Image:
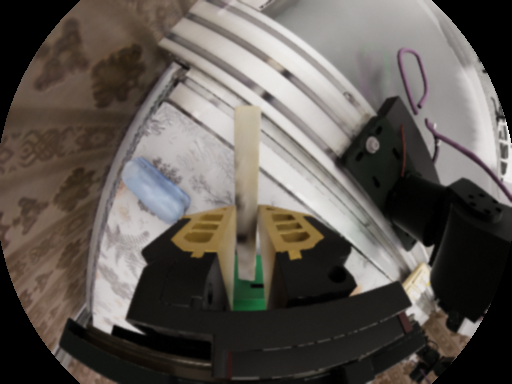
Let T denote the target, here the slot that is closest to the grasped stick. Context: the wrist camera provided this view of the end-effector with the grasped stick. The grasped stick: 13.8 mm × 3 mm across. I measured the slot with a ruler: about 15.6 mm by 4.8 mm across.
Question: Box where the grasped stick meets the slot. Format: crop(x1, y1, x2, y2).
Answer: crop(200, 200, 300, 300)
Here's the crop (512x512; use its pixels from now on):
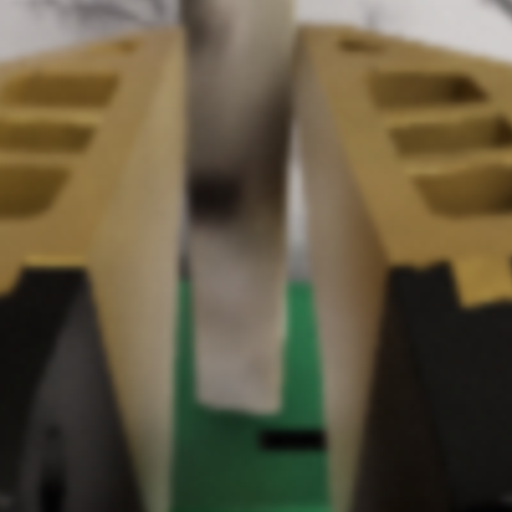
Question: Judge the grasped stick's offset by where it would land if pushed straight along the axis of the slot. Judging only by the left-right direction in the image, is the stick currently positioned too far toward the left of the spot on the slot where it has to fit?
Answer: Yes
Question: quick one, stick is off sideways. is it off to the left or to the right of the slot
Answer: to the left
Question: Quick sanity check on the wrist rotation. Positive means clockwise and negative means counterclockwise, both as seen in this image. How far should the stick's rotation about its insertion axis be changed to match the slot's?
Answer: -9°
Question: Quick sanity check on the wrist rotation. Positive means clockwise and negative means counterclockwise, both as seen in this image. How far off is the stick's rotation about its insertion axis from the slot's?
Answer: 9°
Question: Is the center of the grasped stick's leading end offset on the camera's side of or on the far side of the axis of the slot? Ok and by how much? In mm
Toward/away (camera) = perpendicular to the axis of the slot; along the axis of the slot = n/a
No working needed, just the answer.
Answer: Far side, 0.3 mm
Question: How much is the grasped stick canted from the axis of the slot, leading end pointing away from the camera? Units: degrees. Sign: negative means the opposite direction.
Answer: +8
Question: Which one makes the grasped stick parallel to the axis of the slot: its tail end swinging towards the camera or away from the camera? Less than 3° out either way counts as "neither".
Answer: Away
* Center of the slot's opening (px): [311, 439]
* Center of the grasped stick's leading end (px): [239, 404]
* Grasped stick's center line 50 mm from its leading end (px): [237, 175]
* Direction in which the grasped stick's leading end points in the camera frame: [-0.03, 0.91, 0.42]
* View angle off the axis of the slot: 44°
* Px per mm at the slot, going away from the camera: 4.1
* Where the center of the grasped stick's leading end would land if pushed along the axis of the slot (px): [238, 434]
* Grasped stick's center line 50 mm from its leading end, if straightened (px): [245, 146]
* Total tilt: 8°
